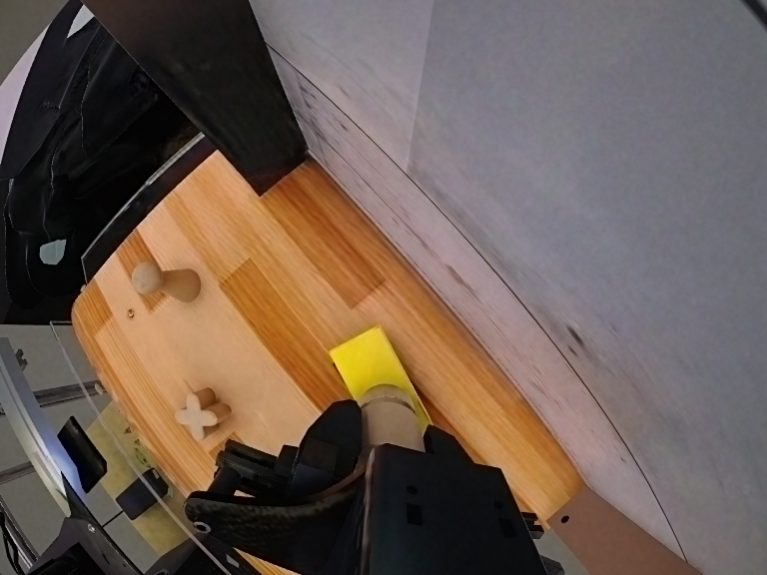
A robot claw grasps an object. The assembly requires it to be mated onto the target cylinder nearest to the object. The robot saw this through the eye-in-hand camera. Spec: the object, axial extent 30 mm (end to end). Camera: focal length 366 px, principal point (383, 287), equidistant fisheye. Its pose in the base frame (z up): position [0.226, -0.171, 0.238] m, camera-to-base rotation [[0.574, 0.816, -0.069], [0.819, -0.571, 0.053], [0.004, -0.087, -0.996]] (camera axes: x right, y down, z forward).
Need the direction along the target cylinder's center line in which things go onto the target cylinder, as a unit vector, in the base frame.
[0.00, 0.00, -1.00]
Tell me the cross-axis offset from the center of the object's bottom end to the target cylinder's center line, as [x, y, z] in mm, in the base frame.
[0.0, 0.2, 0.0]
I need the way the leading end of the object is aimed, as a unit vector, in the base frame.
[-0.19, 0.16, -0.97]
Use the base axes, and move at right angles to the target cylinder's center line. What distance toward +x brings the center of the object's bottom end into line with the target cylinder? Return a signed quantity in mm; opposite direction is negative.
0.0
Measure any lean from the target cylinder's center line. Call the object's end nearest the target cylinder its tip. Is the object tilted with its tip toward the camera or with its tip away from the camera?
It's tilted 14° with its tip toward the camera.
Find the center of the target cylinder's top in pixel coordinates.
(386, 428)
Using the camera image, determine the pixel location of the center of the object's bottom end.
(385, 432)
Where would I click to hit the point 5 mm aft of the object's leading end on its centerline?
(385, 438)
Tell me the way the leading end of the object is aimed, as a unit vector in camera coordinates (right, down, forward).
[0.01, -0.16, 0.99]
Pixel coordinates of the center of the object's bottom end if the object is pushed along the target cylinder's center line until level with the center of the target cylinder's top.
(385, 428)
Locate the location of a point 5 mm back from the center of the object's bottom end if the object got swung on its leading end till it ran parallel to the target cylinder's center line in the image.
(385, 435)
